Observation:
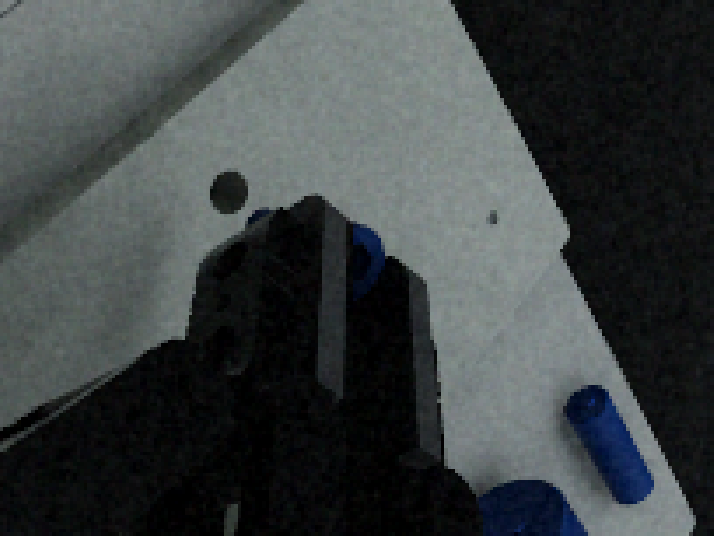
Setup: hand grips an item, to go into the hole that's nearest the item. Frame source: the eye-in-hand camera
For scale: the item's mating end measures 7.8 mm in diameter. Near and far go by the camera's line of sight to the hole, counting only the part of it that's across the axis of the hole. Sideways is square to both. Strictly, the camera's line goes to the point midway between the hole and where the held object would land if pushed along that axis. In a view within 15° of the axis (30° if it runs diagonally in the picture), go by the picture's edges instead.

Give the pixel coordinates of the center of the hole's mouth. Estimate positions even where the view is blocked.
[230, 192]
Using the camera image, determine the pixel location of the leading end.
[262, 228]
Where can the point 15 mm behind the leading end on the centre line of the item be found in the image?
[311, 247]
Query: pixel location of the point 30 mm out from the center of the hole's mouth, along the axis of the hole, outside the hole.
[322, 208]
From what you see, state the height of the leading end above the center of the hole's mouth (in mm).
24.8 mm
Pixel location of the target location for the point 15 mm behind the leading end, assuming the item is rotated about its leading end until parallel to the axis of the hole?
[314, 239]
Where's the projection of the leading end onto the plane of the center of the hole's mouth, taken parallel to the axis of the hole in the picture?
[190, 212]
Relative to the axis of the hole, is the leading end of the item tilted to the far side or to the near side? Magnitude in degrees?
far side, 1°
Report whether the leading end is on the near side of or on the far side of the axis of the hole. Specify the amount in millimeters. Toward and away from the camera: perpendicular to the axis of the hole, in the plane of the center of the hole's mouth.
near side, 8.1 mm
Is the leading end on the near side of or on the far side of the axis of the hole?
near side
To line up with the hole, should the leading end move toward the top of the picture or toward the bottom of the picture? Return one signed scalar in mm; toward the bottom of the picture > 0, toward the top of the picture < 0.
-5.5
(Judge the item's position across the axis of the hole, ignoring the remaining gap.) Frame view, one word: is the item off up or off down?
down
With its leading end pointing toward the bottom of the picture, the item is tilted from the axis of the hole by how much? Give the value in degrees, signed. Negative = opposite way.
-5
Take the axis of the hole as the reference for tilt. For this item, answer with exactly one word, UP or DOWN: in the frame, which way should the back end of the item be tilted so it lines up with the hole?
UP
